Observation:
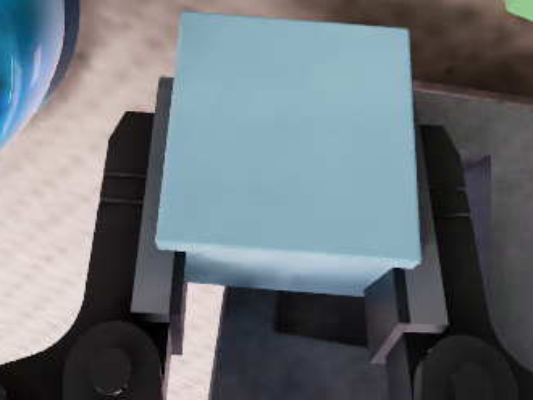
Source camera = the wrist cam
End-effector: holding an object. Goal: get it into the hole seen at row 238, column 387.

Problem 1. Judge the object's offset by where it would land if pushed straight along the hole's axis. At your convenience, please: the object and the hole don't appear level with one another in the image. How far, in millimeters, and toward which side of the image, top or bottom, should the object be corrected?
Toward the bottom, 8.2 mm
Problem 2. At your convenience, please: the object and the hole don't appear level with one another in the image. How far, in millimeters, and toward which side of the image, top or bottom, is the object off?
Toward the top, 8.2 mm
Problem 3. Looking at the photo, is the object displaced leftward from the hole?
Yes
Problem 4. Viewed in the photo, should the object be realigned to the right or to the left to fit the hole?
Right
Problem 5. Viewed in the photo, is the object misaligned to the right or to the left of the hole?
Left
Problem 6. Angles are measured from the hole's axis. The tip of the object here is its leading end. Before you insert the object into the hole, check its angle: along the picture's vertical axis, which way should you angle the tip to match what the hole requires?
Up
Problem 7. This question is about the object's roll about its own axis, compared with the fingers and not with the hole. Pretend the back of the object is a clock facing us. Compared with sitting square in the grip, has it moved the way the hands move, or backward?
It has moved the way the hands move, 2°.
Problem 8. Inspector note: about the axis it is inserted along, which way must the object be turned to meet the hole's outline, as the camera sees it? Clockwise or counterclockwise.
clockwise
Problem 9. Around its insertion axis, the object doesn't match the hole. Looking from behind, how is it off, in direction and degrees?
Counter-clockwise by 5°
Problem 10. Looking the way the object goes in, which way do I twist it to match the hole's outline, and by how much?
Clockwise, 5°
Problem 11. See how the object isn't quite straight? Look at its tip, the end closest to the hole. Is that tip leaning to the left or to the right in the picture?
Left
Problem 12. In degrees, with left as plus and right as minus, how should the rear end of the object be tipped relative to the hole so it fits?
+2°
